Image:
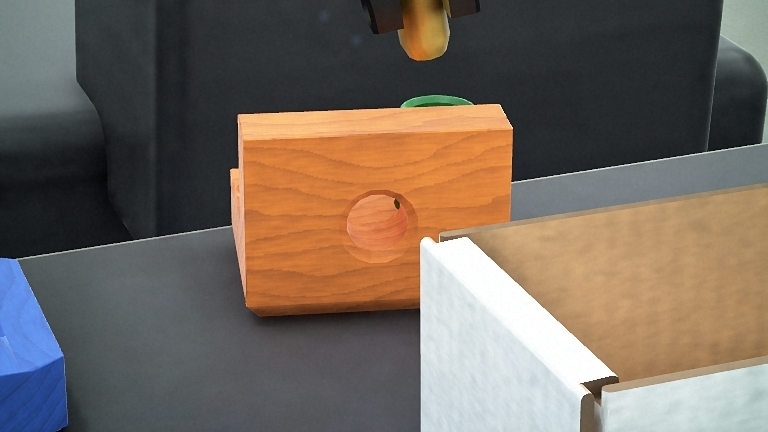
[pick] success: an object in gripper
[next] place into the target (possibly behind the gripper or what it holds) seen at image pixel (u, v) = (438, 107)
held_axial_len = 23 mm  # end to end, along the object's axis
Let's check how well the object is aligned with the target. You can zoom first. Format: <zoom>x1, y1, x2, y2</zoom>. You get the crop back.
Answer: <zoom>340, 0, 520, 180</zoom>
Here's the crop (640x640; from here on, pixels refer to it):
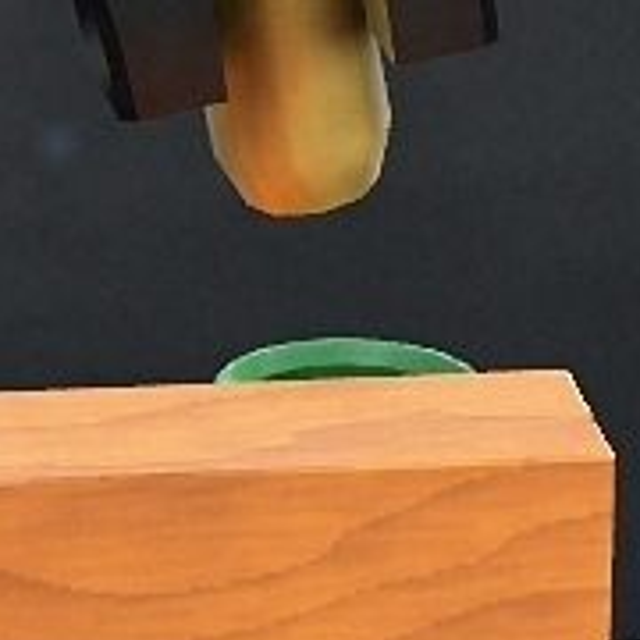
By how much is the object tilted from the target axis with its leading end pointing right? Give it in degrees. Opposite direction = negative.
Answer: 11
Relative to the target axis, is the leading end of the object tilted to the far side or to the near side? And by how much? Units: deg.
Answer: 1 degree to the far side
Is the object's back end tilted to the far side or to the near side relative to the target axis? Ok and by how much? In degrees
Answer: 1 degree to the near side
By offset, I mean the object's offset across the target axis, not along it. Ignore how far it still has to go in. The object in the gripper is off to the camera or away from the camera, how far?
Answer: Away from the camera, 3.8 mm.
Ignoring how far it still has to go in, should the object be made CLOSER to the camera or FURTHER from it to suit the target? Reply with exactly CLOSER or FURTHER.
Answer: CLOSER
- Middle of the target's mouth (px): [349, 383]
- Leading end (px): [313, 193]
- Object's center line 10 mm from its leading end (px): [286, 51]
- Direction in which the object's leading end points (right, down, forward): [0.18, 0.90, 0.40]
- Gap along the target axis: 11.9 mm
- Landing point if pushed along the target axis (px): [310, 363]
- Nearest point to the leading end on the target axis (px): [352, 212]
